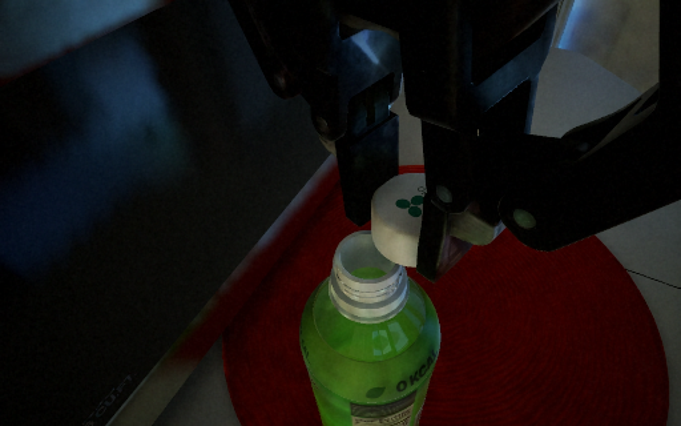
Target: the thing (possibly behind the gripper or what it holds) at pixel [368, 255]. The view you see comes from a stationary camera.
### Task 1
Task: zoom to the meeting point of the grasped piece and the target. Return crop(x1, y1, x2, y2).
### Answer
crop(280, 110, 540, 370)
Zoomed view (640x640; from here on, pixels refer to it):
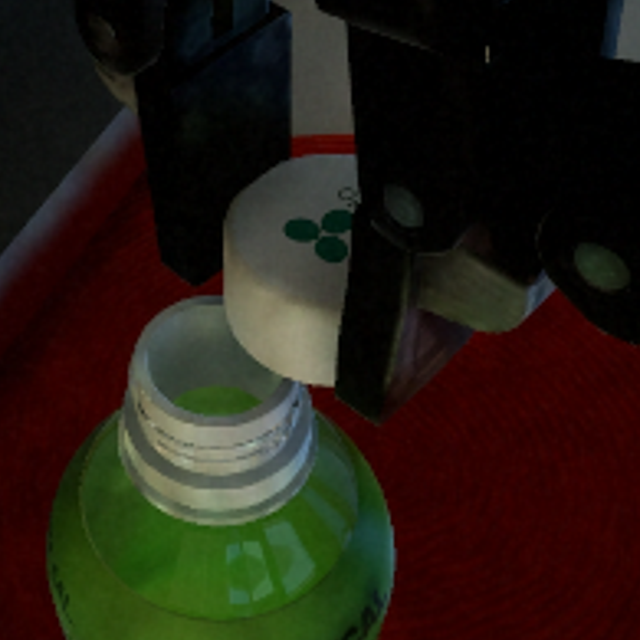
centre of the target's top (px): (216, 356)
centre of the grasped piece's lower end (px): (326, 304)
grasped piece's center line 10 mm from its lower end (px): (330, 260)
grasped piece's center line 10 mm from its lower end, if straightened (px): (332, 258)
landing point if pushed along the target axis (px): (323, 328)
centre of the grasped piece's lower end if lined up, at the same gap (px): (216, 333)

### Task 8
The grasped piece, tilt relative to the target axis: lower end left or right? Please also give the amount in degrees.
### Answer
1° right

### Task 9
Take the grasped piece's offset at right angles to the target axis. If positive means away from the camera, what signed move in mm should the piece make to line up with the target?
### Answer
-6.8 mm

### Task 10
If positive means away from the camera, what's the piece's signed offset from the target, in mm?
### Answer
+6.8 mm
